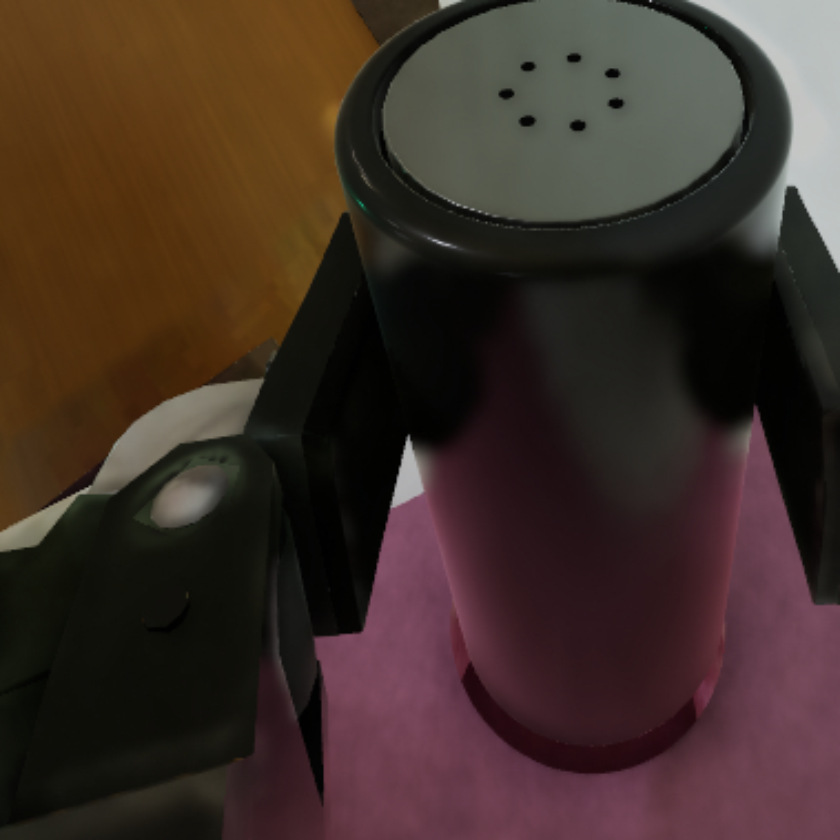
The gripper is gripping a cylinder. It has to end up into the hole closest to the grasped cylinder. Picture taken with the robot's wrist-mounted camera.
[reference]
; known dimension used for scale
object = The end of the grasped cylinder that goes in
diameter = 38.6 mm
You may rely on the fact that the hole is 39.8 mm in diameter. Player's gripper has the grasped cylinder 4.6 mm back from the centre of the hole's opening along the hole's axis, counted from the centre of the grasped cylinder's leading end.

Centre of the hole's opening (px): [588, 608]
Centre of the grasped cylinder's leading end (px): [592, 587]
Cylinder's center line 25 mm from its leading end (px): [586, 492]
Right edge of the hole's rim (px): [725, 630]
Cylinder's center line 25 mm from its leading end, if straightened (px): [605, 480]
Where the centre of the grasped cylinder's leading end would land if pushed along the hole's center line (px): [590, 604]
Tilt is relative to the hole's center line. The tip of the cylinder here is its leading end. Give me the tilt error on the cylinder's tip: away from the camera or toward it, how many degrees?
Away from the camera, 5°
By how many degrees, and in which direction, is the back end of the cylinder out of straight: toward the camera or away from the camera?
5°, toward the camera
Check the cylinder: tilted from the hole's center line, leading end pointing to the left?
No
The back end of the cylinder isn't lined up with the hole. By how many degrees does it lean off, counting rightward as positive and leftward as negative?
-5°
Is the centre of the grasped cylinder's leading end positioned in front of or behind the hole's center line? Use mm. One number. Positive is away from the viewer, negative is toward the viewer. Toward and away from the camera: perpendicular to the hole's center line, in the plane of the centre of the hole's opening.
0.6
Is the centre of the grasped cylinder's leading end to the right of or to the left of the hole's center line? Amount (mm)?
Right, 0.2 mm
